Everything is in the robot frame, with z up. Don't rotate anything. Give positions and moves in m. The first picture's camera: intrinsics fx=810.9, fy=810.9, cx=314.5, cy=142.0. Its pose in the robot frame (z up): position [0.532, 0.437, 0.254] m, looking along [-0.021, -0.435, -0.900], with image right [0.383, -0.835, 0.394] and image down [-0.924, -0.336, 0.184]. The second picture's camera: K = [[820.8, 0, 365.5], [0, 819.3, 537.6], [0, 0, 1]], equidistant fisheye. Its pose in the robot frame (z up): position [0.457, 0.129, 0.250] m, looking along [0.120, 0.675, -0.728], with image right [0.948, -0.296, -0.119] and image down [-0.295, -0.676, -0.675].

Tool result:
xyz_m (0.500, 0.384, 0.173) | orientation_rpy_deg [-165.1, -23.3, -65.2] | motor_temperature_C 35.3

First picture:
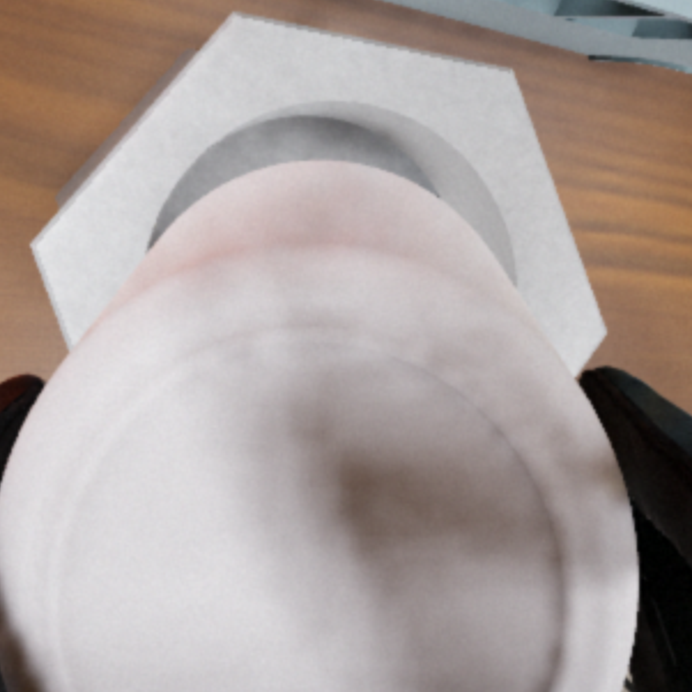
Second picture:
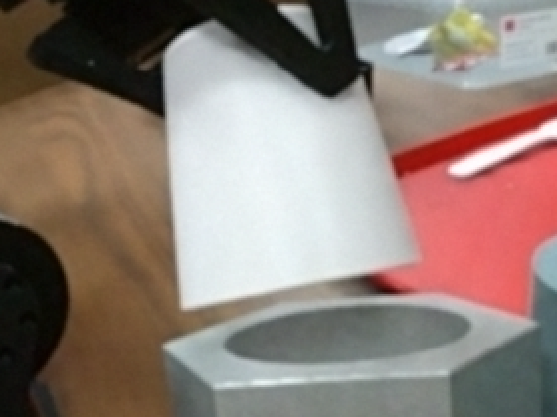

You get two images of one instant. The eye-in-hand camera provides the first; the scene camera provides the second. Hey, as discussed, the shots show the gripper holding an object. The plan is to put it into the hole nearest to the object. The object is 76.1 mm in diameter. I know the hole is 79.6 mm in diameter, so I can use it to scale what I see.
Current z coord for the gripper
0.173 m
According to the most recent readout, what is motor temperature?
35.3 C
